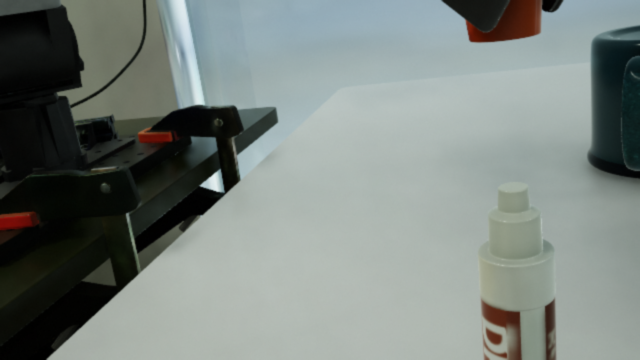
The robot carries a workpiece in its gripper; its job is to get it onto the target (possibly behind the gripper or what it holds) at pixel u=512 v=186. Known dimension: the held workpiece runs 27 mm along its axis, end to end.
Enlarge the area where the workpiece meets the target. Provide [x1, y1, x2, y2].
[350, 0, 640, 290]
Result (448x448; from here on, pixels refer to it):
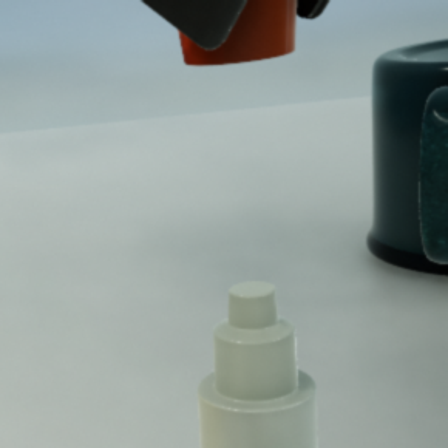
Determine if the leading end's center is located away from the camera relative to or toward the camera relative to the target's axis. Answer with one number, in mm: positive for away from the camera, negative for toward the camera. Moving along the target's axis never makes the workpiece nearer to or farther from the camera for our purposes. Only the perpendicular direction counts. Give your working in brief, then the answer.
Leading end at (239, 57), target at (251, 287)
Gap along the axis ≈ 32.5 mm
Pushed straight on, it lands at (251, 277)
Its miss has a component of 10.5 px away from the camera
Scale that way ≈ 2.17 px/mm
Offset = 10.5 / 2.17 = 4.8 mm
Answer: 4.8
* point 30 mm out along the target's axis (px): (239, 80)
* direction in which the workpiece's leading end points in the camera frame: [0.14, 0.95, 0.27]
